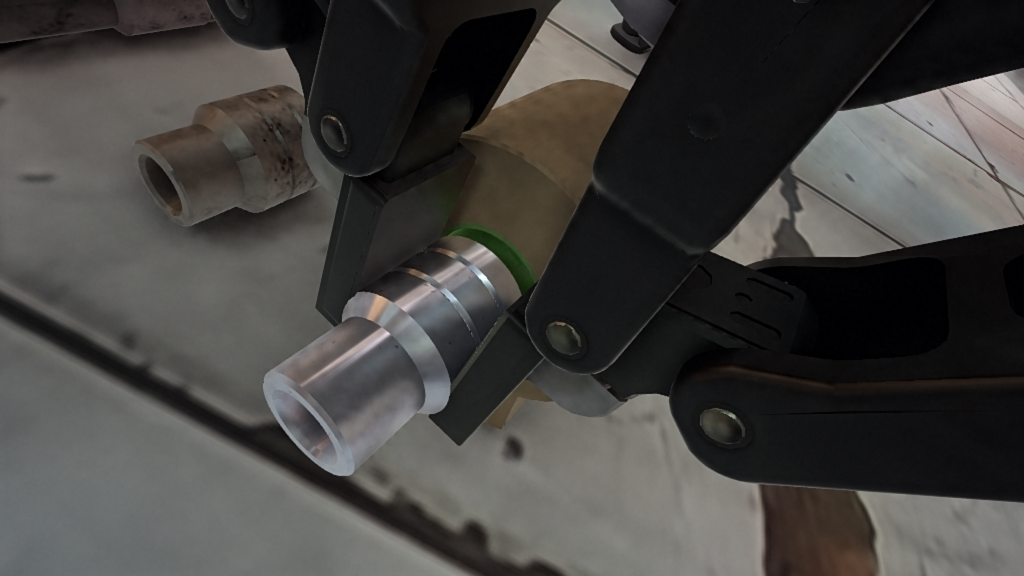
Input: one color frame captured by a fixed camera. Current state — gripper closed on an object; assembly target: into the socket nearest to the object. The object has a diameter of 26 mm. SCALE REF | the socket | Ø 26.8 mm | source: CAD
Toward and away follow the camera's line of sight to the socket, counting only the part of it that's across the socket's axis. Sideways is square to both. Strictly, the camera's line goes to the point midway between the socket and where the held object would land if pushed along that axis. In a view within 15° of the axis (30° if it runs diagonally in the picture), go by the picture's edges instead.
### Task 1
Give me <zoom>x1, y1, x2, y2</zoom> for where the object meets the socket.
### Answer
<zoom>190, 140, 580, 530</zoom>
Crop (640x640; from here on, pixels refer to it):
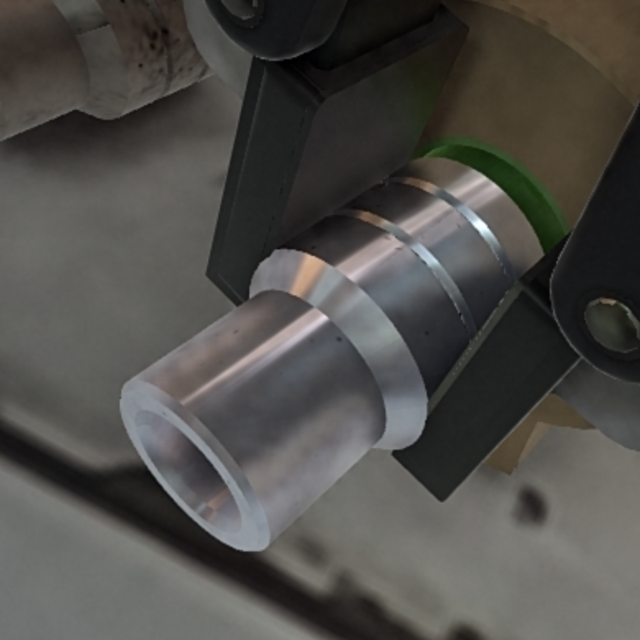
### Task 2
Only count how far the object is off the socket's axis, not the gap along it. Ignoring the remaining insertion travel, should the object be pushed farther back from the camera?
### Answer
Yes.
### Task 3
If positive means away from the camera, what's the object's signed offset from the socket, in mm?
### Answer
-3 mm
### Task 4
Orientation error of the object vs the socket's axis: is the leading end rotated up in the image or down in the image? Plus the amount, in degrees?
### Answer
0°
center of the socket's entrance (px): x=485, y=237
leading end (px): x=466, y=248
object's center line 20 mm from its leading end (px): x=356, y=337
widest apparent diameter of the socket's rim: 201 px
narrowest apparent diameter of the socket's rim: 130 px
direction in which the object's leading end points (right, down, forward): [0.56, -0.49, 0.67]
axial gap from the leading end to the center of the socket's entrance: 0.6 cm
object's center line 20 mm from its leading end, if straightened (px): x=357, y=338
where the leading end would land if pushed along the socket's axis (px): x=493, y=226
